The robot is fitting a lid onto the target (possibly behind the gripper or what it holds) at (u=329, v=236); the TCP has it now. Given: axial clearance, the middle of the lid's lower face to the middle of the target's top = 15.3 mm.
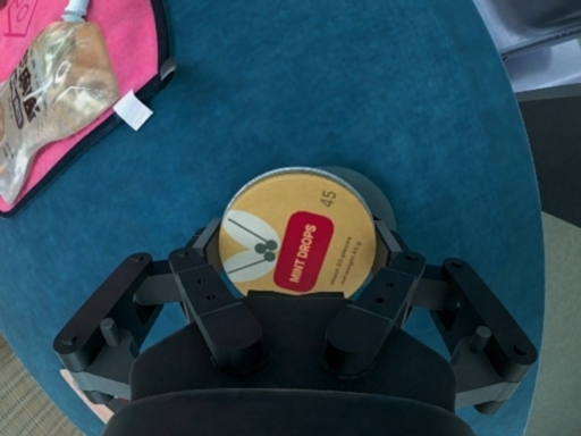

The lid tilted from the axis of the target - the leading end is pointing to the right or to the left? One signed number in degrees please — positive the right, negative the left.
-4.3
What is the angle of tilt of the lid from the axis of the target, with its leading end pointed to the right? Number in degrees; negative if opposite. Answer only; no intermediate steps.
-4.3
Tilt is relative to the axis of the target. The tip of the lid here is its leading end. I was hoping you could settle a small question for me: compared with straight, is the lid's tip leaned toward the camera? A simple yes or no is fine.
Yes
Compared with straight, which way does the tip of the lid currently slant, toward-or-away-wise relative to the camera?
Toward the camera
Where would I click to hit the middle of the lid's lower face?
(297, 244)
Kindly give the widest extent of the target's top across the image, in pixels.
135 px
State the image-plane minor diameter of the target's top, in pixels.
127 px
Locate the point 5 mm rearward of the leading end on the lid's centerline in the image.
(297, 249)
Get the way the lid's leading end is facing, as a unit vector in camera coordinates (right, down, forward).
[0.03, -0.36, 0.93]
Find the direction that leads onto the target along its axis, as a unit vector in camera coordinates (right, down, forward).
[0.11, -0.27, 0.96]
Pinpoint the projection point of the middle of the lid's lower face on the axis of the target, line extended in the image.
(330, 246)
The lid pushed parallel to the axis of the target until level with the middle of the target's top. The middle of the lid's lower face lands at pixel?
(299, 234)
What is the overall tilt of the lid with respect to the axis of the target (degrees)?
6.9°
